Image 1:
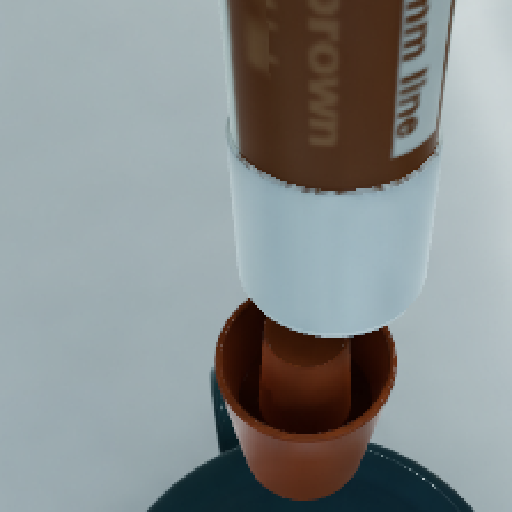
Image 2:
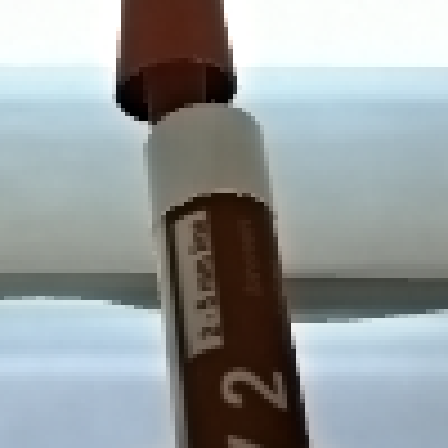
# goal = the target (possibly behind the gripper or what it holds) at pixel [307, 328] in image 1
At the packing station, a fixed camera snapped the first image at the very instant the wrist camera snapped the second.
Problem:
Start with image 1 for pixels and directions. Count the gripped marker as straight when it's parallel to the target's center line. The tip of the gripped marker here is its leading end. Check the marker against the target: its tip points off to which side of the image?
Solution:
Right
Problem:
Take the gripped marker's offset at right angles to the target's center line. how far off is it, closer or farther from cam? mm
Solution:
farther, 4 mm
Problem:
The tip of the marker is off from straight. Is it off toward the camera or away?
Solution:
toward
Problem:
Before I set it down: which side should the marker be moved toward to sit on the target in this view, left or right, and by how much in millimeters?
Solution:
Left, 2 millimeters
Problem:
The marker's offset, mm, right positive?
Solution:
2 mm
